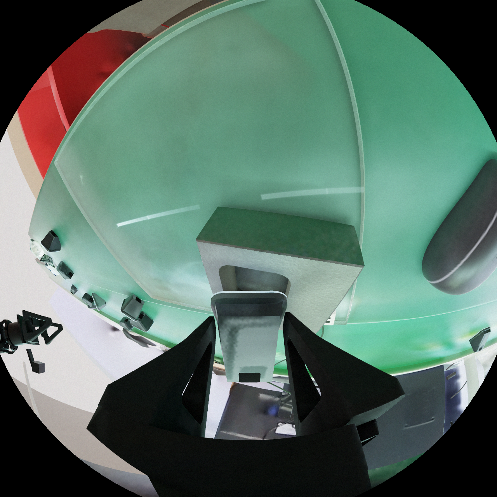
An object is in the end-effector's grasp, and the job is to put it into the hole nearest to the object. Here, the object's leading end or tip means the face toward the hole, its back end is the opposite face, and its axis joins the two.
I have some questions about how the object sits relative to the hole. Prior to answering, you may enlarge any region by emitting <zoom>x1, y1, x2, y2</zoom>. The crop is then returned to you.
<zoom>160, 250, 330, 420</zoom>
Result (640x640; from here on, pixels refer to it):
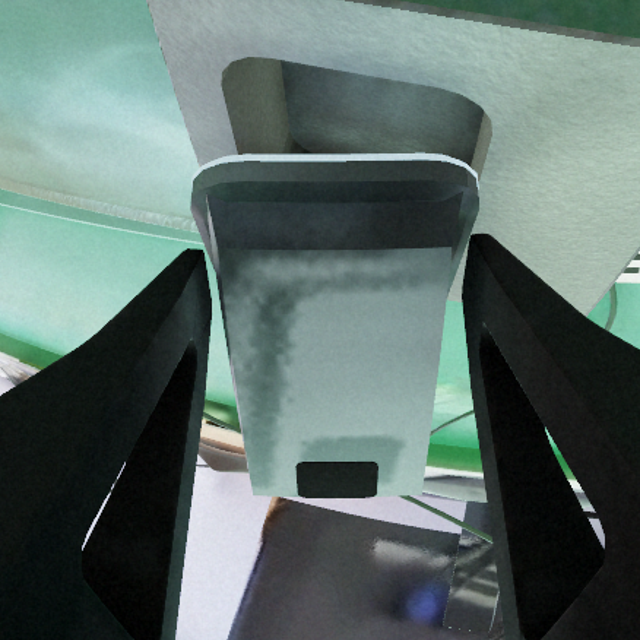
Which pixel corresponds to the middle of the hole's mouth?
(353, 189)
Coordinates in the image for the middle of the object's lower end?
(336, 249)
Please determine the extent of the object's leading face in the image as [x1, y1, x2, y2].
[181, 145, 487, 309]
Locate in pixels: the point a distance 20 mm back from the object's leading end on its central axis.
(336, 351)
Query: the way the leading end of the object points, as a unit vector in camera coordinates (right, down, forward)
[0.00, -0.71, 0.71]
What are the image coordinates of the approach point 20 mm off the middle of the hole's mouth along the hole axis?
(326, 284)
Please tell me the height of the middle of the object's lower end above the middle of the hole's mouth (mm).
11.4 mm
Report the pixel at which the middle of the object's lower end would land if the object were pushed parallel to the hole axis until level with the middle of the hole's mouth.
(350, 197)
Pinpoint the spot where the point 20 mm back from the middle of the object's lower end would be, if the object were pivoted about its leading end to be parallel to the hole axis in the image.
(307, 348)
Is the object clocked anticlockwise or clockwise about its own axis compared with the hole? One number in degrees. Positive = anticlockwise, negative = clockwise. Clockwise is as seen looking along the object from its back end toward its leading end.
-1
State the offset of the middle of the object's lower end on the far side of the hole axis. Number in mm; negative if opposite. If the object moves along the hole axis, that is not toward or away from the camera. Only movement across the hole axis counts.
3.4
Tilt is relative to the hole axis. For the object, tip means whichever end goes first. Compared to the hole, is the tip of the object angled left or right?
Left.
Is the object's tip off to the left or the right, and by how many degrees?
The left, 14°
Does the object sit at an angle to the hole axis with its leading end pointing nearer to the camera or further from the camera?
further
